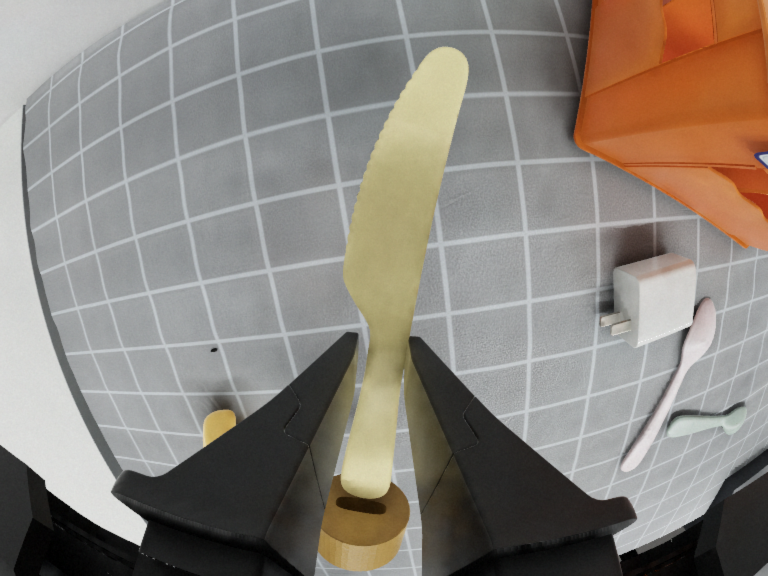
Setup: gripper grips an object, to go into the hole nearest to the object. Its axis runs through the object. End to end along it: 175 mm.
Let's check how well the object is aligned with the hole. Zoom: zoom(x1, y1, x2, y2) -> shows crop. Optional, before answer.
zoom(250, 320, 460, 530)
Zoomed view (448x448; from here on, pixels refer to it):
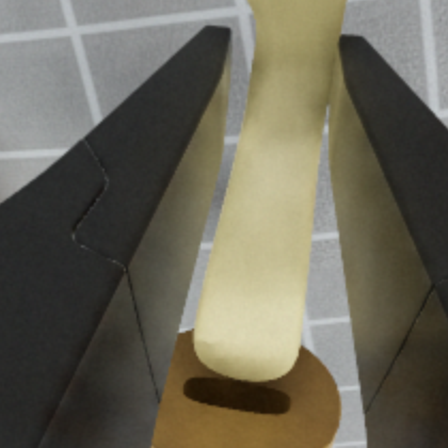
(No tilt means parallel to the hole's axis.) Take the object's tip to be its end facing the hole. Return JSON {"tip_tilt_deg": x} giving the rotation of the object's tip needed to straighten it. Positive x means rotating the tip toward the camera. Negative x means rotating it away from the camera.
{"tip_tilt_deg": 8}
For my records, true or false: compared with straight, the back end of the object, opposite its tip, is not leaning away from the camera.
True
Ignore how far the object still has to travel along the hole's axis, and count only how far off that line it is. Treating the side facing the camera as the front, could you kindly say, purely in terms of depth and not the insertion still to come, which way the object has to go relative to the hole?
Toward the front
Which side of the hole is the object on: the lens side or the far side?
the far side
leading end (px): (241, 375)
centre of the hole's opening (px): (237, 395)
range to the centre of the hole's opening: 17.1 cm
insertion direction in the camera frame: [-0.12, 0.96, 0.27]
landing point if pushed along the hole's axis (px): (240, 382)
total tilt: 8°
